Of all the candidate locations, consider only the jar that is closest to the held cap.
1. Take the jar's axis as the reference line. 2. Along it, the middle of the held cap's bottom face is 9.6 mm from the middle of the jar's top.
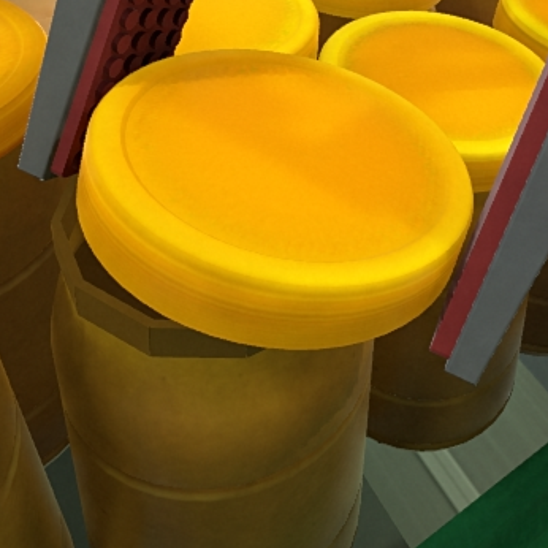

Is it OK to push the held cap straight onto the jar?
No. Swing the held cap's top 8° left and 5° closer to the camera, pivoting on its leading end. Move the held cap 10 mm left and 8 mm farther from the camera. Then guide it straight on.
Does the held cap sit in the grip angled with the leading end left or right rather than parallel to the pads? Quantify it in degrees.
0°
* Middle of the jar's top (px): (222, 200)
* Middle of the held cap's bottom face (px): (282, 194)
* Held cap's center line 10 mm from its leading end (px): (296, 144)
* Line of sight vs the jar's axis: 45°
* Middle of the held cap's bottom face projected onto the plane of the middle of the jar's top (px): (278, 236)
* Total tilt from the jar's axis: 10°
